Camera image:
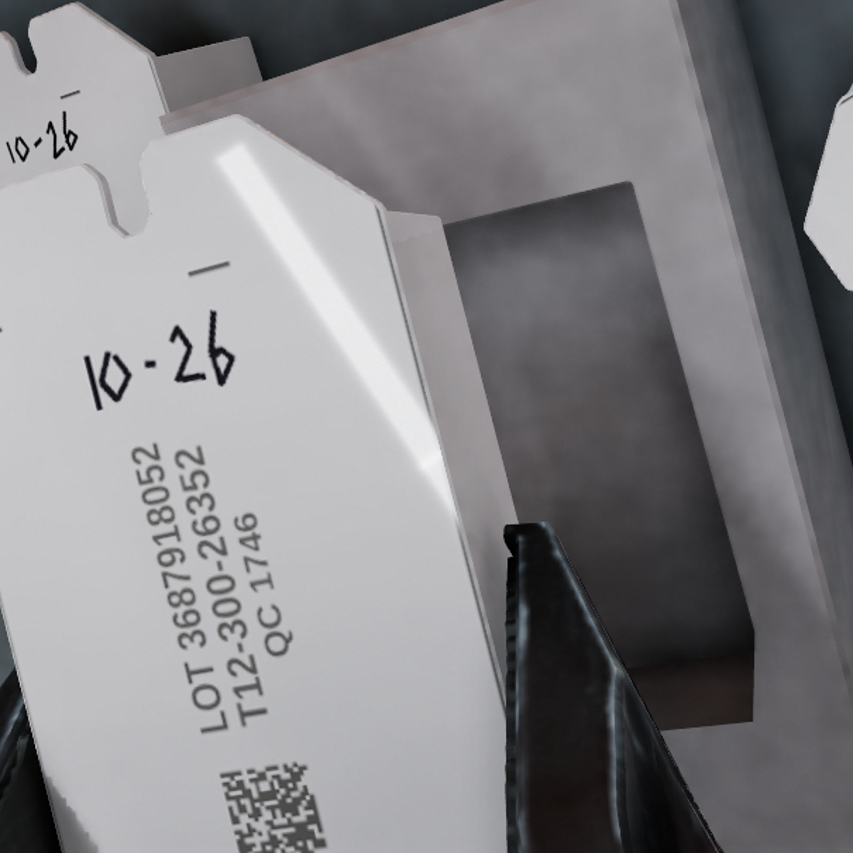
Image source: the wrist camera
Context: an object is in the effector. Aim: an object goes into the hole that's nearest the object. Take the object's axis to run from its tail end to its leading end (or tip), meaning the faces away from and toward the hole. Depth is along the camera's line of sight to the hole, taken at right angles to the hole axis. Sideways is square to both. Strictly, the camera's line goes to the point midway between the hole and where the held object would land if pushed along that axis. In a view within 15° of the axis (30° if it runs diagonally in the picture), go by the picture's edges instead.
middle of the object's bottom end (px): (328, 573)
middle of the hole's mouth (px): (525, 493)
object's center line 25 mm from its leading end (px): (244, 655)
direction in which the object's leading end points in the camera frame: [0.27, -0.05, 0.96]
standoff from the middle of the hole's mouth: 31.8 mm
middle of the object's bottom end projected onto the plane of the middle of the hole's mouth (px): (445, 445)
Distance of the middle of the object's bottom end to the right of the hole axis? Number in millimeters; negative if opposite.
-10.9
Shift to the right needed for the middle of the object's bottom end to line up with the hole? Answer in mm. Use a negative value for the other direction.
+10.9
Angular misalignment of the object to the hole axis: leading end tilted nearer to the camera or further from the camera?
further
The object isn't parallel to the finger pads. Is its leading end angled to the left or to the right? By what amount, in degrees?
left, 0.2°
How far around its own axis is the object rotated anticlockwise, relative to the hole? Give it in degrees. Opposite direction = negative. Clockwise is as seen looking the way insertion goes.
+0.9
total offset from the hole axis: 11.1 mm
